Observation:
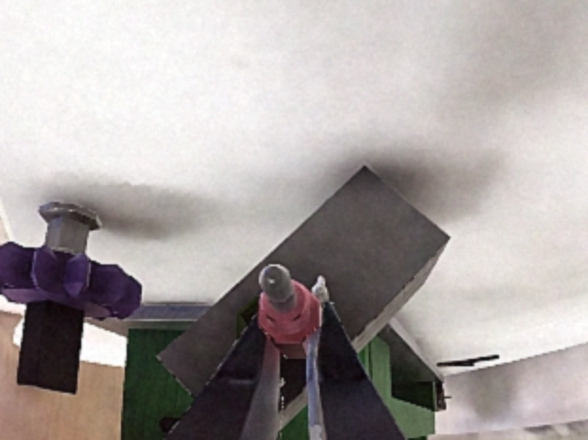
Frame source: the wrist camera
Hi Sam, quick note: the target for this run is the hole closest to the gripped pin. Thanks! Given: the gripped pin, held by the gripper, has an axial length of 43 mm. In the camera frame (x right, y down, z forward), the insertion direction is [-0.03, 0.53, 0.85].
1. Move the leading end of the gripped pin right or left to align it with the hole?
Left
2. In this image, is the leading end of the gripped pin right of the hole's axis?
Yes
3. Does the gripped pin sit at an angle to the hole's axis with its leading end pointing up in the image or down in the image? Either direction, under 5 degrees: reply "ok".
ok
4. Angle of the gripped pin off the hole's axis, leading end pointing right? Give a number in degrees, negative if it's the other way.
1
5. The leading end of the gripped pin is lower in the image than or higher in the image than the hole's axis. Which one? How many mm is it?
Lower, 3.0 mm
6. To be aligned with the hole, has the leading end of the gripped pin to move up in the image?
Yes
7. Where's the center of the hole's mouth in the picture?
x=267, y=326
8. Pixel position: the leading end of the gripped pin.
x=297, y=333
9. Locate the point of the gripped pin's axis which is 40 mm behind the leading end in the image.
x=275, y=280
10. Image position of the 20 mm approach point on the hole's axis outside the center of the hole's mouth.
x=255, y=305
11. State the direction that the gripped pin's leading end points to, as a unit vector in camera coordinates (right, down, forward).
[-0.01, 0.53, 0.85]
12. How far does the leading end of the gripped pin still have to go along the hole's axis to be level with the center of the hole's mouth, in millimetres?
Hard to tell from nearly end-on: roughly 0 to 13 mm. A side view would settle it.
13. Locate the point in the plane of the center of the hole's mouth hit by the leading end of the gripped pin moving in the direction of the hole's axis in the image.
x=300, y=341
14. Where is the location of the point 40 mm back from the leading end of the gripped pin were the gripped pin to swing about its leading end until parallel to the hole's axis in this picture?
x=281, y=281
